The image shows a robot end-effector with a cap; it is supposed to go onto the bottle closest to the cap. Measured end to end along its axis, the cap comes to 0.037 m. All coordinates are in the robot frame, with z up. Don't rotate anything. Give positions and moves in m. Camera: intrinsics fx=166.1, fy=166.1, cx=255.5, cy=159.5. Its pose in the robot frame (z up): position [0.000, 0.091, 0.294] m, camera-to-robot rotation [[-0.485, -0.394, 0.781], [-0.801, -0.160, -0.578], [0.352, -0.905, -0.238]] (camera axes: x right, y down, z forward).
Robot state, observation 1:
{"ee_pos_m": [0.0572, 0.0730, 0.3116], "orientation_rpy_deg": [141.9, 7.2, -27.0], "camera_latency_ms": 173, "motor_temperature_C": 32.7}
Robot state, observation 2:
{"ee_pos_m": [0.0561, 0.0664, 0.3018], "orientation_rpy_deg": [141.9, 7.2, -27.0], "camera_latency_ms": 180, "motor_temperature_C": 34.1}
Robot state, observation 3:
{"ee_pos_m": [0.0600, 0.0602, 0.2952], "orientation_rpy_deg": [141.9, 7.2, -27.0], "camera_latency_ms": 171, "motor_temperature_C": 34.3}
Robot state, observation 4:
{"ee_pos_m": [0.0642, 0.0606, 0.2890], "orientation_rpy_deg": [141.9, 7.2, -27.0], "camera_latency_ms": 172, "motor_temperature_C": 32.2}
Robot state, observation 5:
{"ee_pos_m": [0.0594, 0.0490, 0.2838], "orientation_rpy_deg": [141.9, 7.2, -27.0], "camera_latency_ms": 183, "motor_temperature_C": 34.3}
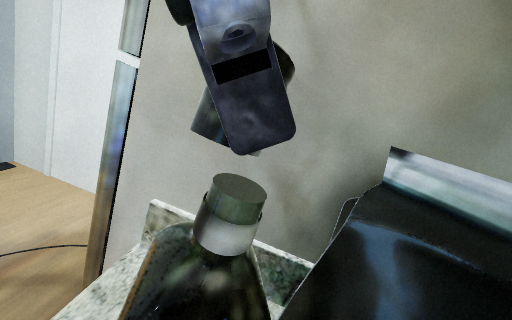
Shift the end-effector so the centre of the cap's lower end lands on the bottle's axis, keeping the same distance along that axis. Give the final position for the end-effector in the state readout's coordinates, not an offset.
[0.0563, 0.0359, 0.2838]
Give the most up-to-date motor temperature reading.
34.3 C
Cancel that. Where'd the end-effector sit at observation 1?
[0.0572, 0.0730, 0.3116]
